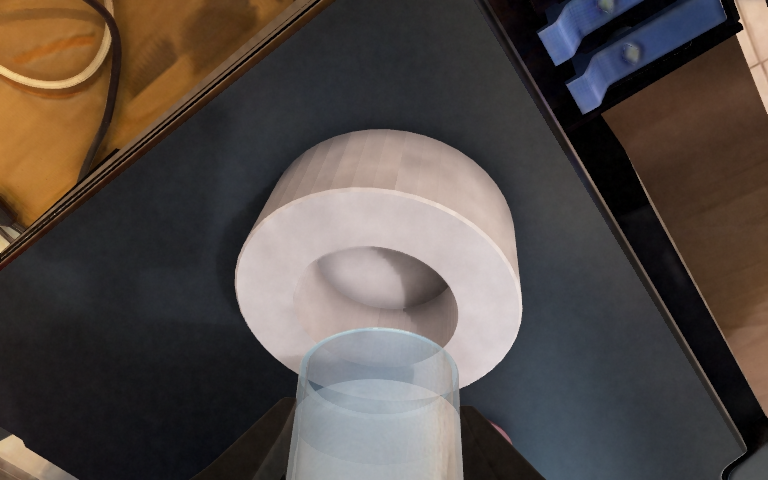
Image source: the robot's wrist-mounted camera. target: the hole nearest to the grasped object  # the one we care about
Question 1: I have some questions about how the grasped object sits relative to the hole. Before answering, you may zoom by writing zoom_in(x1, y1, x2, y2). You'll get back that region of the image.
zoom_in(180, 80, 580, 480)
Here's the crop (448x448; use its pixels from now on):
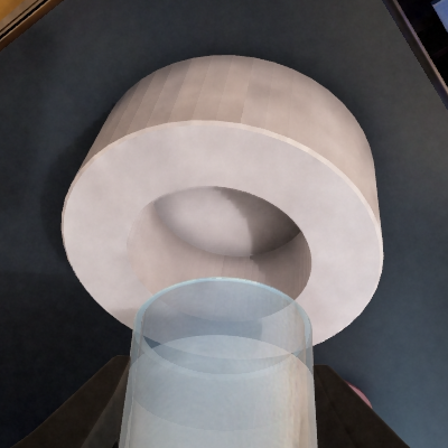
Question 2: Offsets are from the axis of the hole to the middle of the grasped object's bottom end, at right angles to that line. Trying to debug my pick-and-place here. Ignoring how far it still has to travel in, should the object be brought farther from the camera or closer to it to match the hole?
Closer
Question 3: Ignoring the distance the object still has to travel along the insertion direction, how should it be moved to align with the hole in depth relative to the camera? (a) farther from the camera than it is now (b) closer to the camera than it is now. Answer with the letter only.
b
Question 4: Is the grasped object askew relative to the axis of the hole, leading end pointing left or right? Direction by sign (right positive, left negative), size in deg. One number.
-6
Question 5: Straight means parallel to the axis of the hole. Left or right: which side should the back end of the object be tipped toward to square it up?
Left
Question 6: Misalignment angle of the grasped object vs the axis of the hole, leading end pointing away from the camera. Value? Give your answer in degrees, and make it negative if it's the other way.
-5
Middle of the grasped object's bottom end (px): (222, 331)
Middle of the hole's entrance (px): (217, 260)
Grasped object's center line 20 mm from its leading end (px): (219, 430)
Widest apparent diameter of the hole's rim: 187 px
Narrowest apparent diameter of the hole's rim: 132 px
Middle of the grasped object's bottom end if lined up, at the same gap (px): (209, 304)
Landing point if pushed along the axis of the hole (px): (230, 286)
